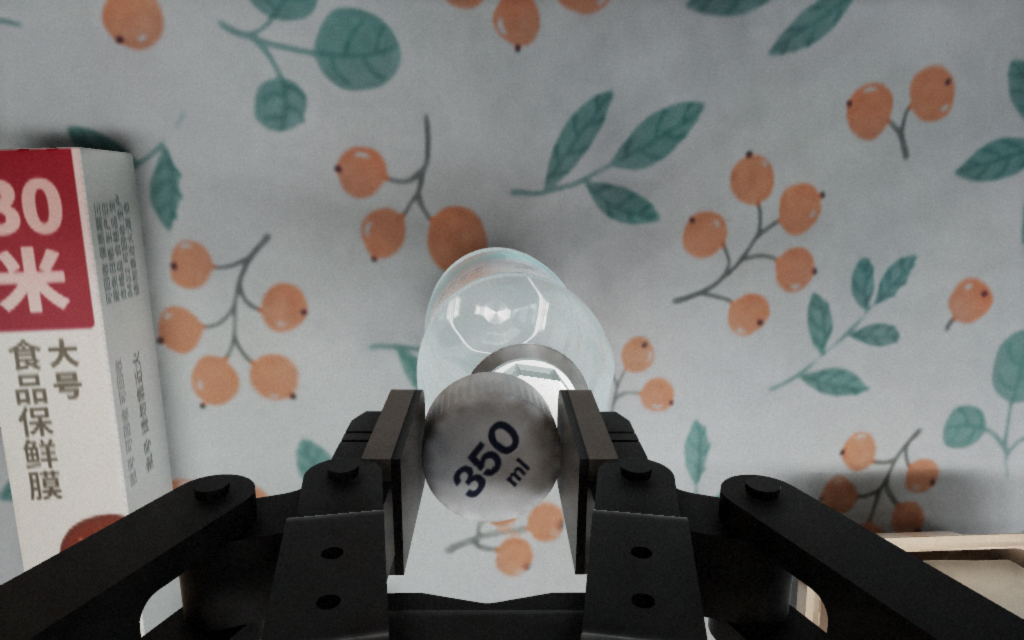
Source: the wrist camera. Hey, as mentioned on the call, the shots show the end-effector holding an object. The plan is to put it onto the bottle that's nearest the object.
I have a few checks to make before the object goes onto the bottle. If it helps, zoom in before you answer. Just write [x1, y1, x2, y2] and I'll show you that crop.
[300, 210, 650, 560]
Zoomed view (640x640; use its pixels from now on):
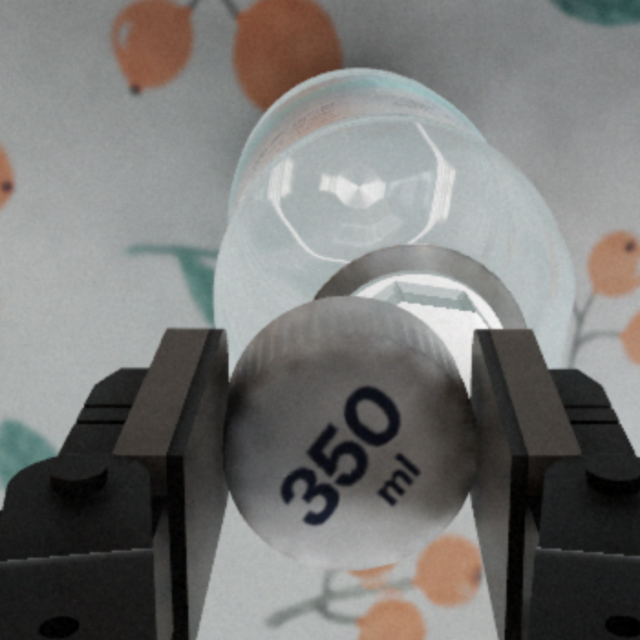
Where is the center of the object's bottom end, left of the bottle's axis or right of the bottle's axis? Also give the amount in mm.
9.9 mm left
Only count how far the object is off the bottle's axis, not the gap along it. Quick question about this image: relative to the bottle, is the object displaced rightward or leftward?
It's displaced leftward.
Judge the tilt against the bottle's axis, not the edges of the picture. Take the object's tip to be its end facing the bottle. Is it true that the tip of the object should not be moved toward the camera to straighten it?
Yes
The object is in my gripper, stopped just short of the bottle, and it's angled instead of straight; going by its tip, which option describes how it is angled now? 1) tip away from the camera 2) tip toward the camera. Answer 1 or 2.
2
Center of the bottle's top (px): (423, 394)
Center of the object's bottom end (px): (345, 408)
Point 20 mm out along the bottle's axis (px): (440, 451)
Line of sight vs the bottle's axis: 19 degrees
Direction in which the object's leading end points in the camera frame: [-0.09, -0.25, 0.96]
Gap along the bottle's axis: 1.8 mm
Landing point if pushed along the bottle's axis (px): (345, 403)
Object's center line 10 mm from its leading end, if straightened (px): (348, 436)
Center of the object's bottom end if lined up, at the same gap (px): (425, 398)
